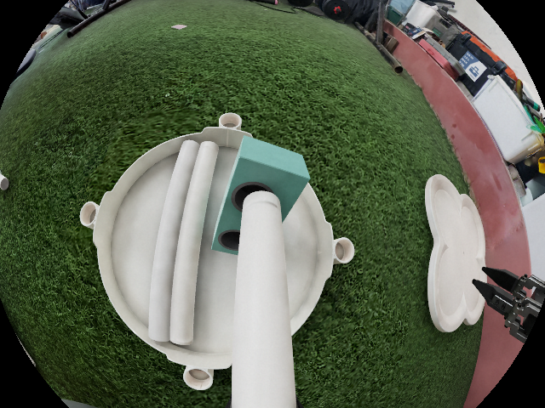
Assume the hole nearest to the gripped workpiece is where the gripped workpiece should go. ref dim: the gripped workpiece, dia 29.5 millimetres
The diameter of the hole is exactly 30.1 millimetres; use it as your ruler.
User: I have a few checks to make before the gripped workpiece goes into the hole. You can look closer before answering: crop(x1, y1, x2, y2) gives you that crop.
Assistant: crop(170, 140, 380, 350)
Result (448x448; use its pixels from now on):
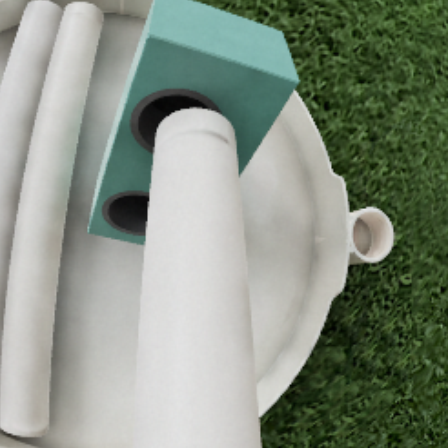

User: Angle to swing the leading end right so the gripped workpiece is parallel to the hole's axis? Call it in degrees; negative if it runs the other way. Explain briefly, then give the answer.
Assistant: Leading end at (195, 138)
50 mm back along its center line: (195, 253)
If it were straight, that would be at (196, 253)
The difference has a component of 1.8 px left
At about 3.41 px/mm, that's 1.8 / 3.41 = 0.5 mm
Its rear end leans asin(0.5 / 50) = 1° that way, so its leading end points right
So: -1
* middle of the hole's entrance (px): (176, 126)
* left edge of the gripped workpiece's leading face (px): (155, 137)
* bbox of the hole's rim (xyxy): [137, 95, 216, 153]
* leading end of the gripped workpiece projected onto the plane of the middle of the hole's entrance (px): (195, 126)
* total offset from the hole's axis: 7.2 mm
